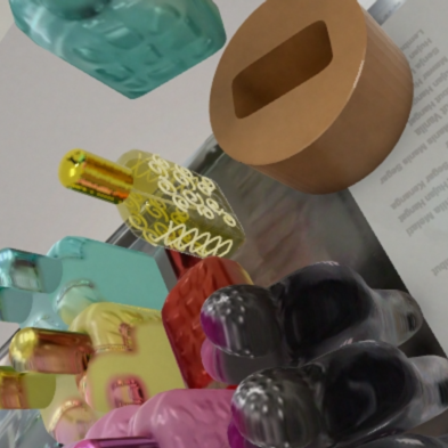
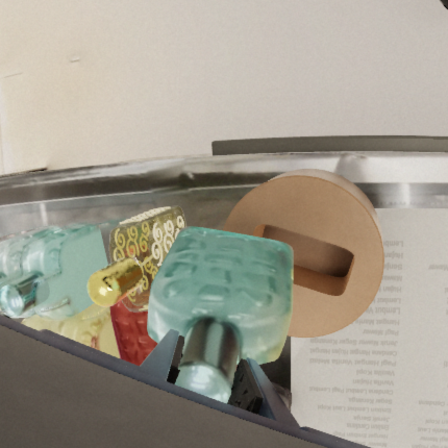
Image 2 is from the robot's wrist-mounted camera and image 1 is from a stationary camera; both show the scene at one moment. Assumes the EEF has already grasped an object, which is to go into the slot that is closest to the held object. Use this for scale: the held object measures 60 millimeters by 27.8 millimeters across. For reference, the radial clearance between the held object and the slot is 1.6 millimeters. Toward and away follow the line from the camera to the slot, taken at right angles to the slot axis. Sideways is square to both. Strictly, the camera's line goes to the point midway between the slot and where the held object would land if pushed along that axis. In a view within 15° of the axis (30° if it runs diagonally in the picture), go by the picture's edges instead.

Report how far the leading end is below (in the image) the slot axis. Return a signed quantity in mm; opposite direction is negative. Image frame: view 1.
22.6
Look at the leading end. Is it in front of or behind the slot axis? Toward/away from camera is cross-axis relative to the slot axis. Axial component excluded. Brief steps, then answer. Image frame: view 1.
View 1: leading end at (173,54), slot at (278,71)
View 2: leading end at (234,256), slot at (299,260)
Let g be the gap along the axis, d the offset away from view 1's camera, and s the offset downward in view 1
s ≈ 22.6 mm
In view 1 it looks 46.2 mm out along the axis: 0.75 g + 0.66 d - 0.03 s = 46.2
In view 2 it looks 14.8 mm out along the axis: 0.29 g - 0.65 d + 0.7 s = 14.8
Solving: g = 43.9 mm, d = 21.2 mm
=> Behind
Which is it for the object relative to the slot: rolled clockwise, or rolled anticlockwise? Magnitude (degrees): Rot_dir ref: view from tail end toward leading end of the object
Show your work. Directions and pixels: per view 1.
Across its leading end, its midline runs from (126,82) to (223,23)
Matched to the slot, that would run from (126,79) to (224,27)
So it's rolled about 4° anticlockwise
=> 4° anticlockwise
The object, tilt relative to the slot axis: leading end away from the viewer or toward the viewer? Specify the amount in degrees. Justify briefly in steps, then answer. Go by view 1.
Leading end at (173,54)
30 mm back along its center line: (132,22)
If it were straight, that would be at (122,21)
The difference has a component of 7.3 px toward the viewer
At about 1.09 px/mm, that's 7.3 / 1.09 = 6.7 mm
Its tail end leans asin(6.7 / 30) = 13° that way, so its leading end points away from the viewer
=> 13° away
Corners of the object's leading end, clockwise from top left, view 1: (122,60), (217,0), (230,47), (131,104)
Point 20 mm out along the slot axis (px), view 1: (253,52)
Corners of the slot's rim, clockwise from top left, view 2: (256,220), (357,252), (342,299), (244,267)
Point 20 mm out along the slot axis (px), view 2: (294,269)
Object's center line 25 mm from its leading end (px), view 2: (228,278)
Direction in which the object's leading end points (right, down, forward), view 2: [0.17, -0.49, 0.86]
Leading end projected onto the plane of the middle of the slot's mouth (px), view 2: (253,238)
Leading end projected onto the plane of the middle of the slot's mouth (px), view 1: (233,93)
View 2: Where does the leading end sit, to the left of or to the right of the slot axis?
Left
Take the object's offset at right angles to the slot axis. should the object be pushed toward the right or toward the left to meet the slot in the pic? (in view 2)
toward the right
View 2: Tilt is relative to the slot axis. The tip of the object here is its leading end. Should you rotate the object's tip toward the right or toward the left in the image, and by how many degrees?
Toward the right, 9°
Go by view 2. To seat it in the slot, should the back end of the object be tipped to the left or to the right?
left
